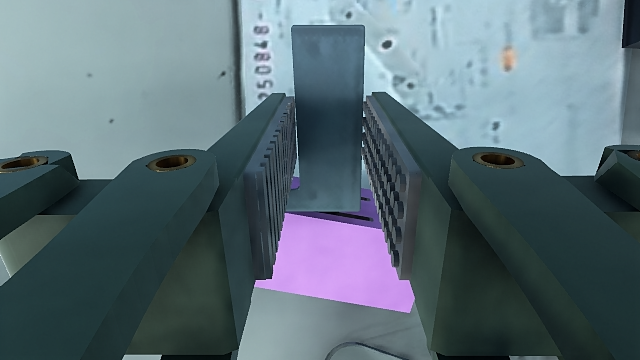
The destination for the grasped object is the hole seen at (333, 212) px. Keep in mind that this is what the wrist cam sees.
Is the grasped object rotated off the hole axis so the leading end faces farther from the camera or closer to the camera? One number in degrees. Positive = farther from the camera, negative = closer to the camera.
0
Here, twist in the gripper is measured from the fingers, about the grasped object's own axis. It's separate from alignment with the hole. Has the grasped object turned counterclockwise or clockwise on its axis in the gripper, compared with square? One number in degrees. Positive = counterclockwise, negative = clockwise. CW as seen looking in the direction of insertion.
0
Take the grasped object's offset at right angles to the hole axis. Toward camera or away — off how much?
7.9 mm toward the camera.
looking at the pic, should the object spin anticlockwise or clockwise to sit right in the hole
clockwise
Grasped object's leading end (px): (322, 211)
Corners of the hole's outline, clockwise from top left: (296, 204), (369, 217), (369, 221), (295, 208)
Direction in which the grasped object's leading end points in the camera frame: [-0.02, 0.92, 0.40]
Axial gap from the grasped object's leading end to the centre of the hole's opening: 4.1 mm
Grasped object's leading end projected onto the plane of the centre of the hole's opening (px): (320, 220)
